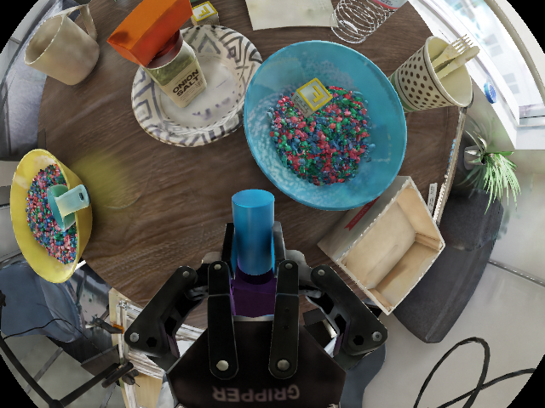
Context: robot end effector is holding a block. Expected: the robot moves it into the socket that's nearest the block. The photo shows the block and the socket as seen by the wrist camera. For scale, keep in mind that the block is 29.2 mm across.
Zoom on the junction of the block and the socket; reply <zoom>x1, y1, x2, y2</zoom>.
<zoom>190, 180, 340, 330</zoom>
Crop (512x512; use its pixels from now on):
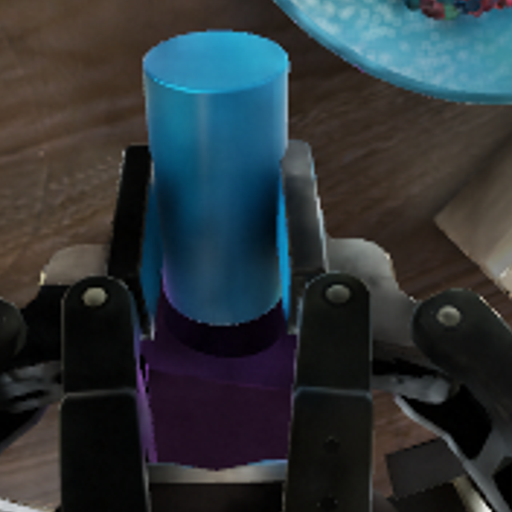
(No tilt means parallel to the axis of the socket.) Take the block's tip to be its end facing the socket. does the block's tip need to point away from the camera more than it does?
no
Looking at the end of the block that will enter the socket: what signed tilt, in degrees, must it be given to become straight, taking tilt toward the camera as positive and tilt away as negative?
5°
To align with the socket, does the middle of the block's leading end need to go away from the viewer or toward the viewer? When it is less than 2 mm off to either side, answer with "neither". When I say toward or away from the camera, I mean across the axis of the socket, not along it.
Away
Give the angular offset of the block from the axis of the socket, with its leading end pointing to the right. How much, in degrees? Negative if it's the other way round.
9
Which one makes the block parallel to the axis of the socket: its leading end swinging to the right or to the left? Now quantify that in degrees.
Left, 9 degrees
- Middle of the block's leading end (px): (224, 284)
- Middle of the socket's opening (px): (222, 316)
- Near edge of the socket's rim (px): (216, 356)
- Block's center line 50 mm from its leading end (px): (216, 100)
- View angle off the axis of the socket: 50 degrees
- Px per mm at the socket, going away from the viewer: 2.4
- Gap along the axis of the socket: 15.8 mm
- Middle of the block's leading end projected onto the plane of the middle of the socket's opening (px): (216, 332)
